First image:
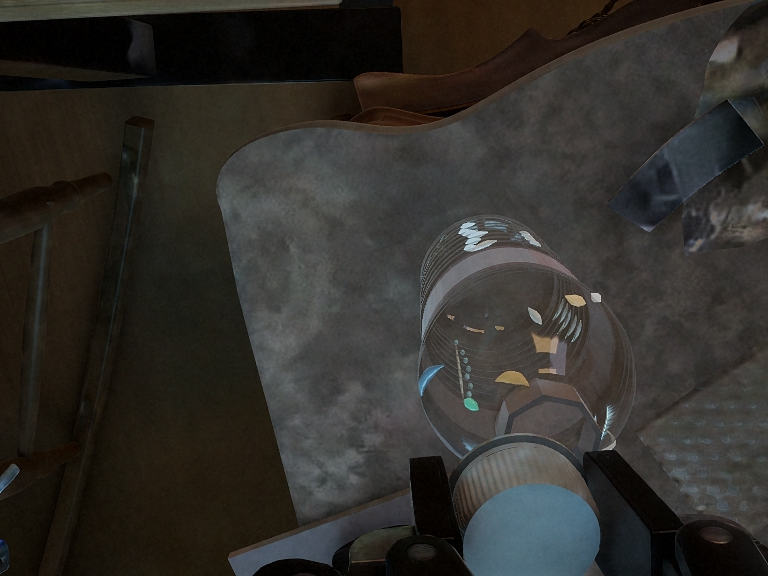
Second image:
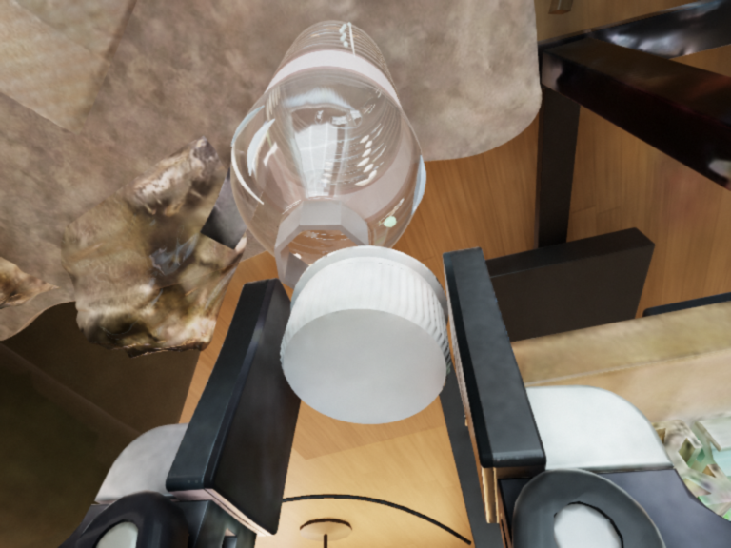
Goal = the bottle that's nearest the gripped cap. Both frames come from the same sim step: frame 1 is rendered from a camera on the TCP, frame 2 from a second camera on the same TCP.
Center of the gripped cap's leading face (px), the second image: (369, 313)
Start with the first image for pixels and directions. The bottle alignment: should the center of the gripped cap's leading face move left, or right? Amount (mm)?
Right, 11 mm
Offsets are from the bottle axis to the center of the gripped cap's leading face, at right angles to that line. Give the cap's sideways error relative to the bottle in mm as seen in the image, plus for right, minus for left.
-11 mm
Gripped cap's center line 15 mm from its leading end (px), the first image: (531, 540)
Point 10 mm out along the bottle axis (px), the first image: (558, 460)
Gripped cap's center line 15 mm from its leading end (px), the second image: (364, 370)
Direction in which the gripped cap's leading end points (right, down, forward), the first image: [-0.03, -0.33, 0.94]
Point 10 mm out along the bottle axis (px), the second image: (321, 291)
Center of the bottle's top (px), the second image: (323, 264)
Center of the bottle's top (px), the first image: (551, 442)
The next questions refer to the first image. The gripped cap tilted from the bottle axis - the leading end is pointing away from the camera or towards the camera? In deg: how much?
Towards, 8°
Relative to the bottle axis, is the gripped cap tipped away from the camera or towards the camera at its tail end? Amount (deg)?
Away, 8°
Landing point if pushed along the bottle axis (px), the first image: (504, 451)
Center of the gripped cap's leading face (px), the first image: (515, 495)
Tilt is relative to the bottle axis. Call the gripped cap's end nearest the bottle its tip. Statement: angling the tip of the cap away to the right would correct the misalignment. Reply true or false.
true
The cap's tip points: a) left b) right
a
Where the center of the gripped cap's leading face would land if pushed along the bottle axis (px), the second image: (364, 248)
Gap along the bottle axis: 22 mm
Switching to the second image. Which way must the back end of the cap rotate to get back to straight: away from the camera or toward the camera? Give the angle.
Away from the camera, 5°
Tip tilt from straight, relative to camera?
5° away from the camera.
